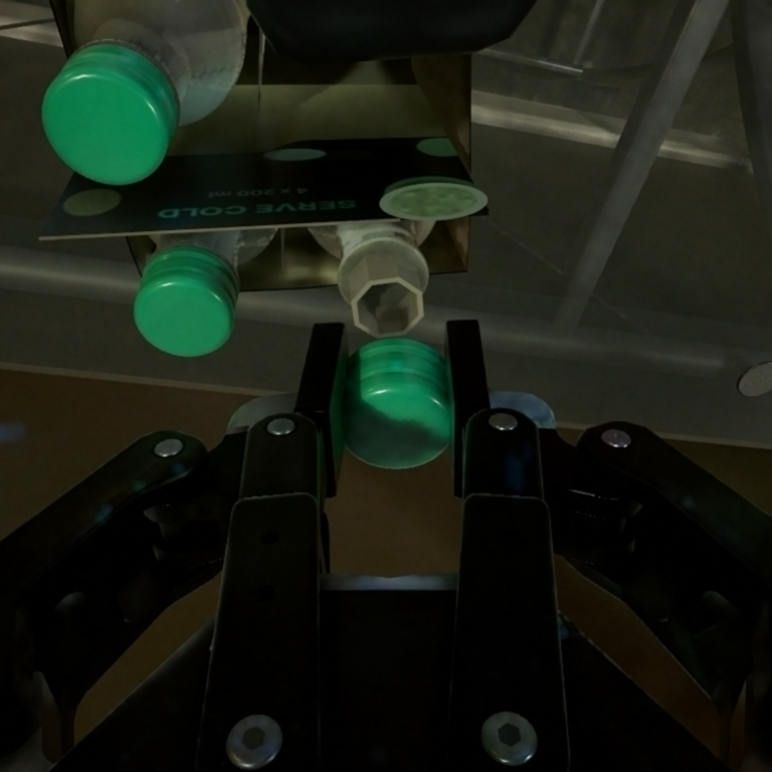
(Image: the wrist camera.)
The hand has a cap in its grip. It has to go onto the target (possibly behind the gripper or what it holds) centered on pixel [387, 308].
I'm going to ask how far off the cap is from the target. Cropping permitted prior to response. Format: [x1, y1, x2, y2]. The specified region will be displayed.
[220, 90, 530, 400]
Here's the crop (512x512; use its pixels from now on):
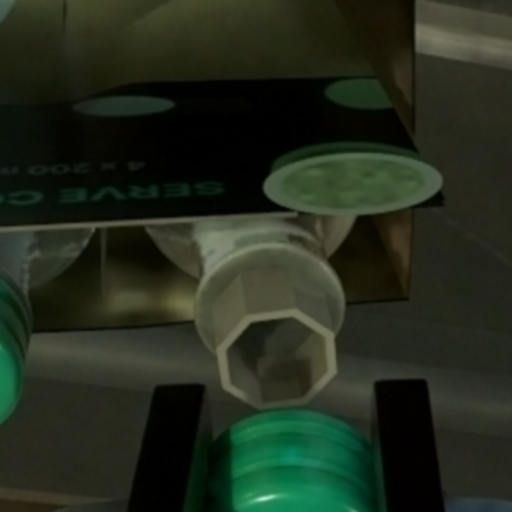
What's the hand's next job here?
Tilt the cap's back end 6° to the right, pivoting on its leading end. Move the cap 3.1 mm further from the camera. Then guide it straight on.
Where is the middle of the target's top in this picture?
[277, 361]
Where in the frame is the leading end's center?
[290, 480]
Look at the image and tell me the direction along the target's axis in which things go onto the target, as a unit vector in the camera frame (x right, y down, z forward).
[-0.09, -0.66, 0.75]
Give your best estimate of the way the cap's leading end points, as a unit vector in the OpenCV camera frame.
[0.01, -0.66, 0.75]
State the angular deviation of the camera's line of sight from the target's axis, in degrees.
35°
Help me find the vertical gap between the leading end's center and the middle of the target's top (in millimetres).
33.0 mm
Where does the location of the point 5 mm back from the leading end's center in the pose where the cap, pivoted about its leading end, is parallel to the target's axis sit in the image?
[294, 504]
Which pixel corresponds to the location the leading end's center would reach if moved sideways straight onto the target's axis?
[298, 495]
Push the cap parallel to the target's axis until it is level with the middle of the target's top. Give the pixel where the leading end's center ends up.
[270, 346]
